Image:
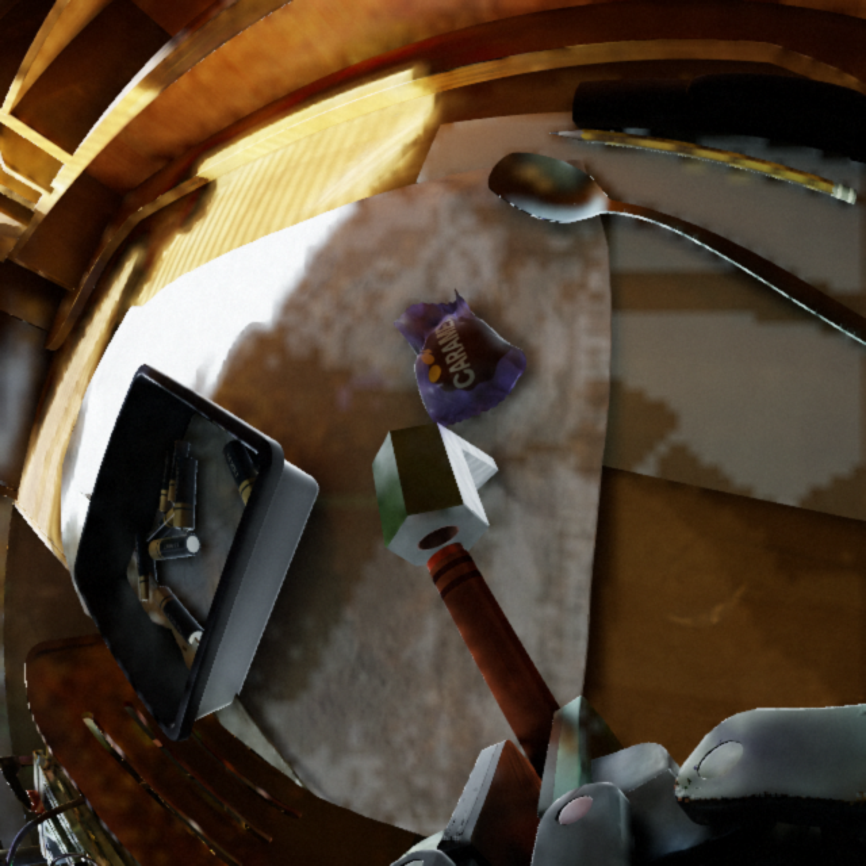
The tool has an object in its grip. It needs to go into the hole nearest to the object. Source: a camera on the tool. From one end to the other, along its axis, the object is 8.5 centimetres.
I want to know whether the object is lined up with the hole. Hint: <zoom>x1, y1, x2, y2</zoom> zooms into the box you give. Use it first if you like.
<zoom>380, 450, 620, 690</zoom>
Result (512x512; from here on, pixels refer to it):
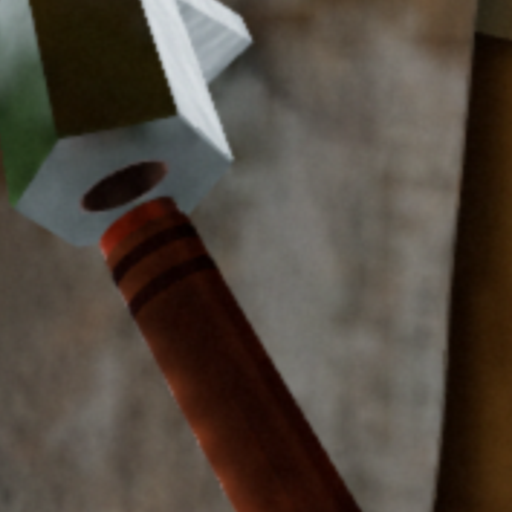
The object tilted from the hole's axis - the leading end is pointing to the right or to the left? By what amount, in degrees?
Left, 12°
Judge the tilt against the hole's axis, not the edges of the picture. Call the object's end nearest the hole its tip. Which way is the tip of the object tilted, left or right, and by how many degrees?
Left, 12 degrees
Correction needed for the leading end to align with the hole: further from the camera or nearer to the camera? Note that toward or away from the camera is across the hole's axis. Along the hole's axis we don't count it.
Further
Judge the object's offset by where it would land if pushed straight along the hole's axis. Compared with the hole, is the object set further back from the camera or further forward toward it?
Further forward
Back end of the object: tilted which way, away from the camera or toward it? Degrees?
Away from the camera, 3°
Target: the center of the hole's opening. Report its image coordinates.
(123, 187)
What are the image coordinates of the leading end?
(135, 220)
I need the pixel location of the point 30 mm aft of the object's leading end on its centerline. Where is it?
(245, 421)
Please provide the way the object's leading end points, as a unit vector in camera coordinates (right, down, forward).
[-0.40, -0.63, 0.67]
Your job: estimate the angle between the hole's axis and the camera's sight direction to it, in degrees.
56°
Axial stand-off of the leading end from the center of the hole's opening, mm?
7 mm
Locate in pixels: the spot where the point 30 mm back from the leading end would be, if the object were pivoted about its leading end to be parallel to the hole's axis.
(193, 436)
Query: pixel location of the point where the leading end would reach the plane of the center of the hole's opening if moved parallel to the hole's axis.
(124, 179)
